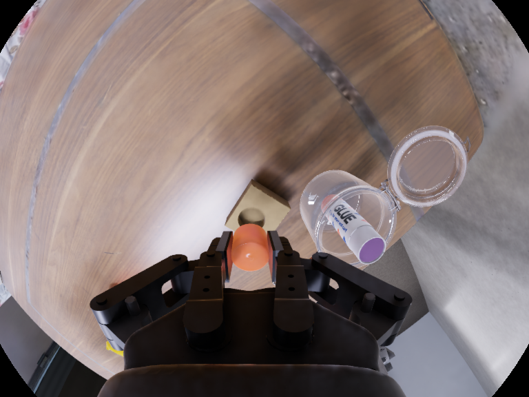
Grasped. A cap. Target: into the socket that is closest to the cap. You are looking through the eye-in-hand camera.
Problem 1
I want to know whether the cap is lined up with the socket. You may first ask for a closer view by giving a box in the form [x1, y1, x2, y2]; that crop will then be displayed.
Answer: [190, 170, 290, 270]
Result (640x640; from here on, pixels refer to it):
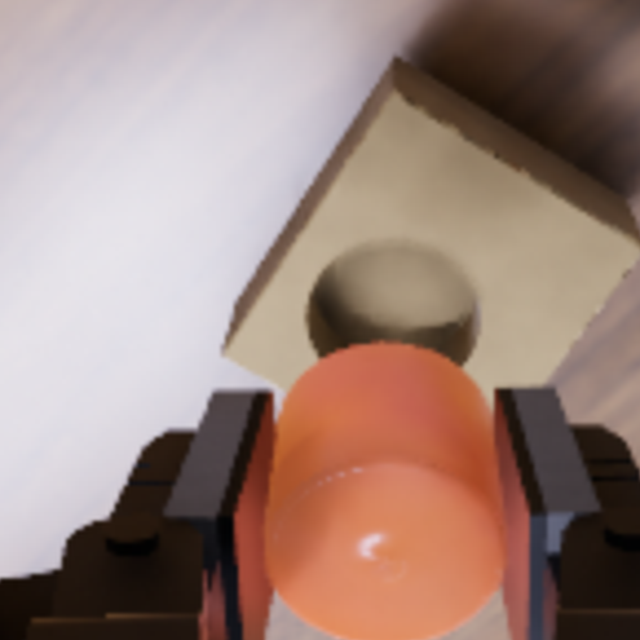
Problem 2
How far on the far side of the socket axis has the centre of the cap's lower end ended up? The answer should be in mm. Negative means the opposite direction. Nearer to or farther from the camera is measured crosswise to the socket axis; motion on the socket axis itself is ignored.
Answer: -8.0
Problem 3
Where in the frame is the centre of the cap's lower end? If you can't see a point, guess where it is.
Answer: (385, 438)
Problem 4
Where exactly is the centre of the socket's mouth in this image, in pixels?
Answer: (393, 319)
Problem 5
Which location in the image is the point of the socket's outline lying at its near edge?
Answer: (396, 238)
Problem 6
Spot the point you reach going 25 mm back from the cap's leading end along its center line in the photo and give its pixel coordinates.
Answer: (385, 560)
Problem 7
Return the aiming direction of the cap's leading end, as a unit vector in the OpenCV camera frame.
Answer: [-0.06, -0.35, 0.93]
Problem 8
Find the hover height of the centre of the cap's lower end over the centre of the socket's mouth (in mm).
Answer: 51.5 mm
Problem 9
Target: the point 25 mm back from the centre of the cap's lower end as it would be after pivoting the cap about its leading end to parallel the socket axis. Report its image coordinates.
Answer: (382, 555)
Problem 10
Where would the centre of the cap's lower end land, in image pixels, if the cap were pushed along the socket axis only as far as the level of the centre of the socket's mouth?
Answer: (391, 274)
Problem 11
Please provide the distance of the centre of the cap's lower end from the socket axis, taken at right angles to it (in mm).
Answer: 8.0 mm
